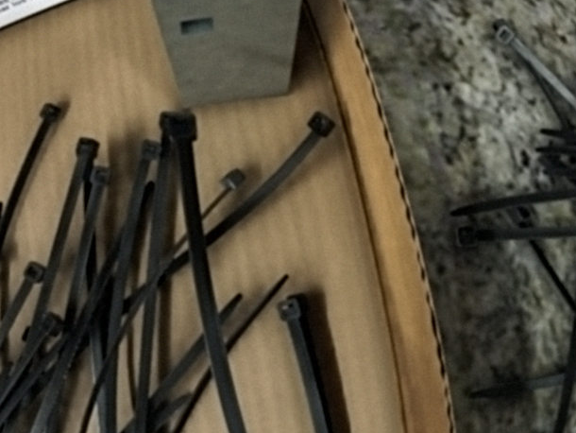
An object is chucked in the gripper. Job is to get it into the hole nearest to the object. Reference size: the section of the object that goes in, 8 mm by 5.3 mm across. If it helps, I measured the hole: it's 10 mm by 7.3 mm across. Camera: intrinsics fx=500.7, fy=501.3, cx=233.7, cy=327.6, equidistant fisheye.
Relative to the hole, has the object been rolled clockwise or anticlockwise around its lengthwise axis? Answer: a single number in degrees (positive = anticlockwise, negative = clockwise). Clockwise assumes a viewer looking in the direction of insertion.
-2
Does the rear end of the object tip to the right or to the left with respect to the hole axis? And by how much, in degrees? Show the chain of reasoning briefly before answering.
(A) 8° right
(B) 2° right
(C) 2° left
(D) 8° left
Leading end at (180, 115)
50 mm back along its center line: (228, 292)
If it were straight, that would be at (201, 298)
The difference has a component of 28.4 px to the right
At about 4.0 px/mm, that's 28.4 / 4.0 = 7.1 mm
Its rear end leans asin(7.1 / 50) = 8° that way, so its leading end points to the left
Answer: A
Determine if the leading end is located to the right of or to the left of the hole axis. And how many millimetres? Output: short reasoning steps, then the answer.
Leading end at (180, 115), hole at (196, 26)
Gap along the axis ≈ 29.6 mm
Pushed straight in, it lands at (171, 29)
Its miss has a component of 25.3 px to the left
Scale that way ≈ 3.45 px/mm
Offset = 25.3 / 3.45 = 7.3 mm
Answer: left, 7.3 mm
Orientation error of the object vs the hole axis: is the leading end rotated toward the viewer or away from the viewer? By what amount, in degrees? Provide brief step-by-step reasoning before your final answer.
If it were straight, the object would be seen about 64° from end-on
It's seen about 63° from end-on
Its rear end leans 64 - 63 = 1° toward the viewer, so its leading end points away from the viewer
Answer: away, 1°
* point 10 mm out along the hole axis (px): (200, 53)
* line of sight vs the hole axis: 54°
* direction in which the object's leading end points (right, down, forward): [-0.26, -0.96, 0.03]
